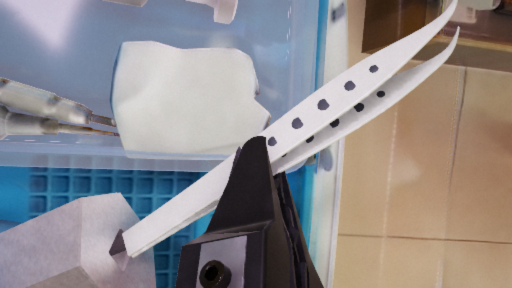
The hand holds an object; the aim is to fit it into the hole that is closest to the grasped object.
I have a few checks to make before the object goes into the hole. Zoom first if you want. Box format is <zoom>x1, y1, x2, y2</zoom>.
<zoom>110, 138, 260, 288</zoom>
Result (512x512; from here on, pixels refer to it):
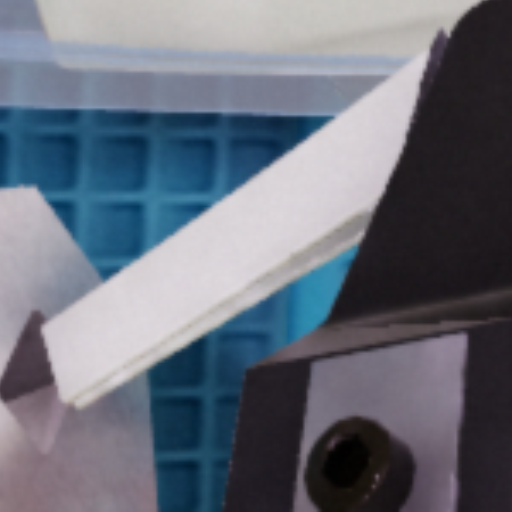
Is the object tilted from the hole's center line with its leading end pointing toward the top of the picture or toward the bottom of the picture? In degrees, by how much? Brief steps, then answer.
Leading end at (61, 366)
30 mm back along its center line: (366, 169)
If it were straight, that would be at (387, 234)
The difference has a component of 69.3 px toward the top of the picture
At about 12.75 px/mm, that's 69.3 / 12.75 = 5.4 mm
Its rear end leans asin(5.4 / 30) = 10° that way, so its leading end points toward the bottom of the picture
=> 10° down
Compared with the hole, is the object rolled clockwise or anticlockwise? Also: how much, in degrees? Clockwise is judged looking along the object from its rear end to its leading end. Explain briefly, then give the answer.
Across its leading end, its midline runs from (50, 328) to (72, 406)
Matched to the hole, that would run from (67, 341) to (55, 394)
So it's rolled about 33° anticlockwise
=> 33° anticlockwise
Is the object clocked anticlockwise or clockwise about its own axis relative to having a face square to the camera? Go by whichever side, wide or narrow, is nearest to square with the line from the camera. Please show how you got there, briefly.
Across its leading end, its midline runs from (50, 328) to (72, 406)
Square to the camera, that would run from (36, 327) to (86, 406)
So it's rolled about 33° clockwise
=> Clockwise
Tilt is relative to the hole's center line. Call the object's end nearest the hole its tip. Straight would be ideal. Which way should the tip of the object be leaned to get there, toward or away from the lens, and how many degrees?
Away from the lens, 5°
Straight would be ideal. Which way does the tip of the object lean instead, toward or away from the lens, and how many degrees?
Toward the lens, 5°
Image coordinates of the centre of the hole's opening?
(40, 379)
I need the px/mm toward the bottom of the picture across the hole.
12.3
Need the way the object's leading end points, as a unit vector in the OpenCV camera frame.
[-0.83, 0.55, 0.08]
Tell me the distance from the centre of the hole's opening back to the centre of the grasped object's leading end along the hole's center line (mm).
2.2
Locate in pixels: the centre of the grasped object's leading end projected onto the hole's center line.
(63, 370)
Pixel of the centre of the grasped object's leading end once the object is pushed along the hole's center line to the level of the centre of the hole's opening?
(39, 376)
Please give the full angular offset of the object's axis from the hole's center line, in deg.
12
